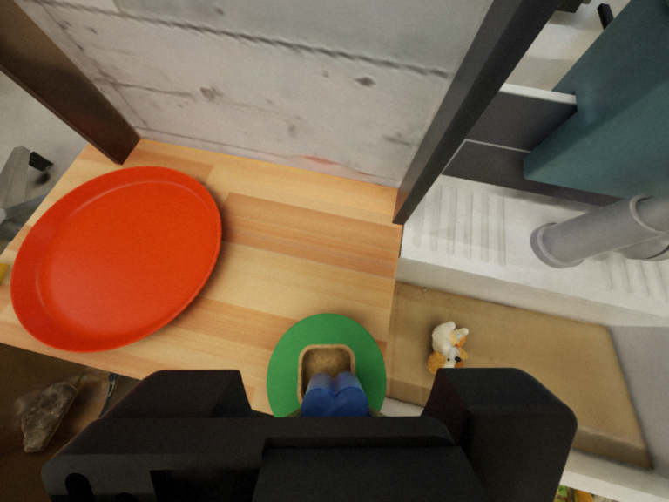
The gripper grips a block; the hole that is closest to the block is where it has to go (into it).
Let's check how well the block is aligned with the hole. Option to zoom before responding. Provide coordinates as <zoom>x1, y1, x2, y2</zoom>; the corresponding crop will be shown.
<zoom>240, 332, 410, 502</zoom>
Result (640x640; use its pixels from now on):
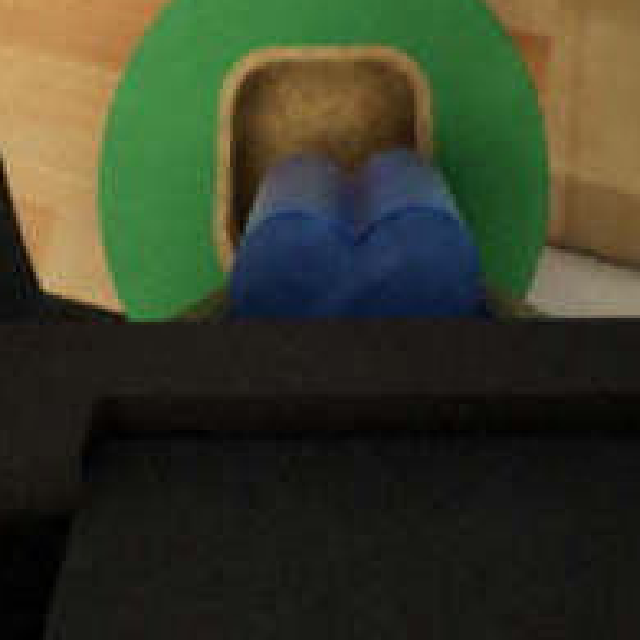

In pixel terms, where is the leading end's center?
[353, 260]

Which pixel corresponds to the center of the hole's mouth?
[325, 164]

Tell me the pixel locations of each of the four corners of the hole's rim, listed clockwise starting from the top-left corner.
[232, 60], [417, 57], [425, 275], [225, 279]

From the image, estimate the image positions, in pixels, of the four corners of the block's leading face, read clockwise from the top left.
[256, 153], [444, 146], [458, 375], [254, 385]

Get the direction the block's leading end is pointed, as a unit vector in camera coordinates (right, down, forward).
[-0.01, 0.33, 0.94]

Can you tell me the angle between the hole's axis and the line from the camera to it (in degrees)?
12

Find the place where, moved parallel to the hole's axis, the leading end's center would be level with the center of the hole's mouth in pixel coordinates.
[353, 253]

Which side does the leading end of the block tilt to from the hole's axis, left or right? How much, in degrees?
0°

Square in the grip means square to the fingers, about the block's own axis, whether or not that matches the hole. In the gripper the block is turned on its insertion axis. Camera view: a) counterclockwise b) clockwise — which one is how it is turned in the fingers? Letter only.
a

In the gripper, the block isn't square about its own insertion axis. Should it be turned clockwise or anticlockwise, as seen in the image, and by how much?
clockwise, 2°

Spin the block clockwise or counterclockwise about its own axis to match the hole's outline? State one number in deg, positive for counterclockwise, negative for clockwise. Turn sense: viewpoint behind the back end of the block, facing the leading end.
-1

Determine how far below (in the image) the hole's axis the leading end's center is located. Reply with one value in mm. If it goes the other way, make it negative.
15

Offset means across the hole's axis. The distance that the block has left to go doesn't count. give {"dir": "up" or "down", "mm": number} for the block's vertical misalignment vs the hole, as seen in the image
{"dir": "down", "mm": 15}

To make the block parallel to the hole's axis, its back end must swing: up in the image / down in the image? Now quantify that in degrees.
0°

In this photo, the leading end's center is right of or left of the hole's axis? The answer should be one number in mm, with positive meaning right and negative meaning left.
5

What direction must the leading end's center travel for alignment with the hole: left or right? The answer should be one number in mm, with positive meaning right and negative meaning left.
-5
